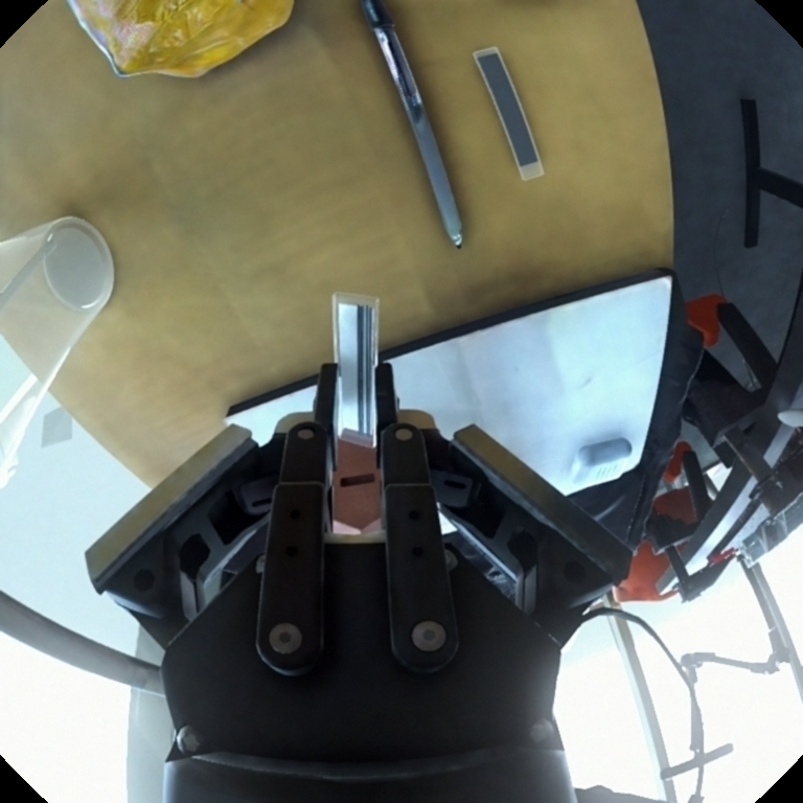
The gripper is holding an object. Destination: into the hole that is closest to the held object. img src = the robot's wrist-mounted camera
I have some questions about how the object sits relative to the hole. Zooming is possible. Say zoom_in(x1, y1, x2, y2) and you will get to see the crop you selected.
zoom_in(180, 290, 440, 550)
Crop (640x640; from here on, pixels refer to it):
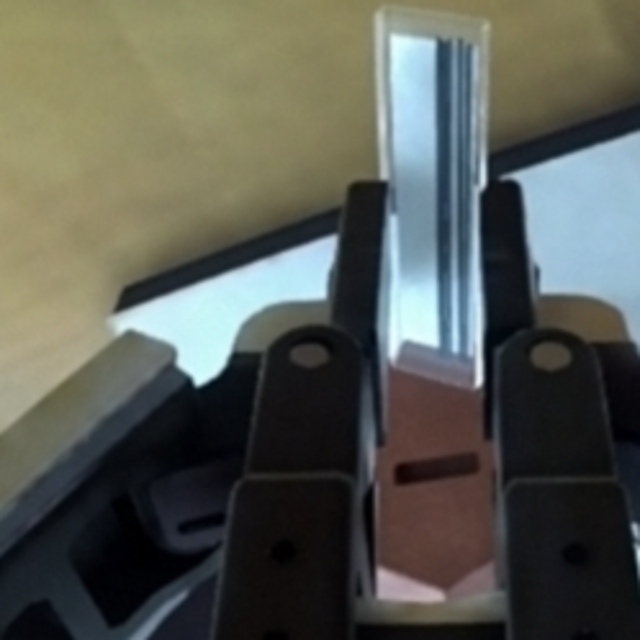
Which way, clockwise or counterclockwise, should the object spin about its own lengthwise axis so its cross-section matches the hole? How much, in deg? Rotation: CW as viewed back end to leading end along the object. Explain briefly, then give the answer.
Across its leading end, its midline runs from [395, 361] to [479, 385]
Matched to the hole, that would run from [391, 374] to [482, 372]
So it's rolled about 24° clockwise
So: 24 degrees counterclockwise
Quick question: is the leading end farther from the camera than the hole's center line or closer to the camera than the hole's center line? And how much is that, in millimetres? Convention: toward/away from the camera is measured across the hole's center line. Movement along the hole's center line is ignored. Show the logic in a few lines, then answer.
Leading end at [436, 373], hole at [436, 468]
Gap along the axis ≈ 33.3 mm
Pushed straight in, it lands at [472, 479]
Its miss has a component of 22.6 px closer to the camera
Scale that way ≈ 3.79 px/mm
Offset = 22.6 / 3.79 = 6.0 mm
So: 6.0 mm closer
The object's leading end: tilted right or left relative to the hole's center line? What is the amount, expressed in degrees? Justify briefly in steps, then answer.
Leading end at [436, 373]
50 mm back along its center line: [431, 122]
If it were straight, that would be at [362, 141]
The difference has a component of 72.1 px right
At about 6.88 px/mm, that's 72.1 / 6.88 = 10.5 mm
Its back end leans asin(10.5 / 50) = 12° that way, so its leading end points left
So: 12 degrees left
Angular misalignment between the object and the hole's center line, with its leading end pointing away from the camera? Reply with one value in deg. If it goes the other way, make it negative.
-1
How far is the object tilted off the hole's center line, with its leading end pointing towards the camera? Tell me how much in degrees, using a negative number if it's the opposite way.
1
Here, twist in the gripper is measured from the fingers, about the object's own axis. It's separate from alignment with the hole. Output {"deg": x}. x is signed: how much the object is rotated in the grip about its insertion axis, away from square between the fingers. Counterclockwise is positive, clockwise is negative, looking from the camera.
{"deg": -23}
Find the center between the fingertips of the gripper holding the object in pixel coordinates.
[433, 233]
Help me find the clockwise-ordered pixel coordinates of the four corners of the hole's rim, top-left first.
[394, 464], [478, 450], [480, 473], [394, 486]
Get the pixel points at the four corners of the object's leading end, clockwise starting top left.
[399, 354], [483, 378], [475, 392], [390, 368]
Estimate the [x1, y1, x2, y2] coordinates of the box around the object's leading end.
[390, 354, 483, 392]
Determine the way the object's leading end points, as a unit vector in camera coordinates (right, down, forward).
[-0.06, 0.80, 0.60]
